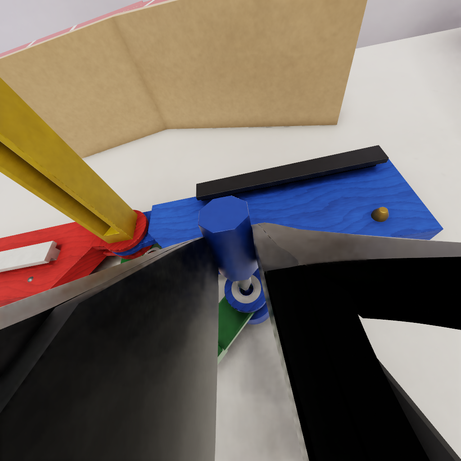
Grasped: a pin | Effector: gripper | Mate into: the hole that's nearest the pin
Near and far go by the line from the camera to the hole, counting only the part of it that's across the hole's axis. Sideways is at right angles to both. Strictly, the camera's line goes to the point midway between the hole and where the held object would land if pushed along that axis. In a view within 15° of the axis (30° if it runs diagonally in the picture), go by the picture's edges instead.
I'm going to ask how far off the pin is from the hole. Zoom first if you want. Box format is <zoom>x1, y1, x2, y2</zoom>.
<zoom>190, 220, 290, 320</zoom>
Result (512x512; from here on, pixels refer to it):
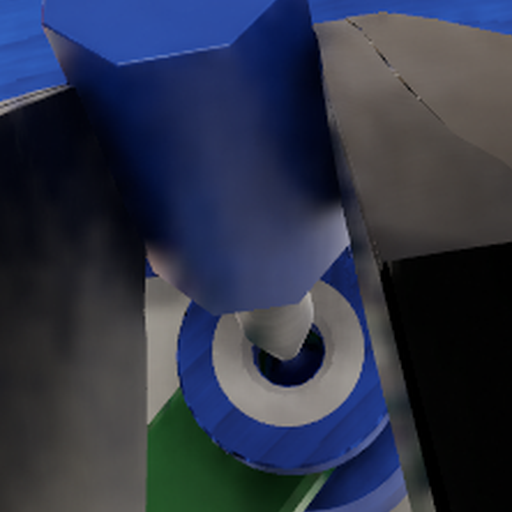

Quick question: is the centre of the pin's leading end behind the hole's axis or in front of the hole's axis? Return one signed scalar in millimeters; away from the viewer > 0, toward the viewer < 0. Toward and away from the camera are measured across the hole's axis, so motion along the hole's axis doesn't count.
-2.3

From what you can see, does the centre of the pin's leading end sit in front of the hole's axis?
Yes

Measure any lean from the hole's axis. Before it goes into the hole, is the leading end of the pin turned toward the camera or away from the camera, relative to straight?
toward
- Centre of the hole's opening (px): (287, 347)
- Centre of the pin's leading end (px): (286, 349)
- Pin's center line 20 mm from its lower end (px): (253, 241)

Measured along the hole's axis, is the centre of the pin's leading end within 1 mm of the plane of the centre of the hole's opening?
No
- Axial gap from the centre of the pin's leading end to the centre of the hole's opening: 6.8 mm
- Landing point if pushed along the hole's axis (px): (295, 368)
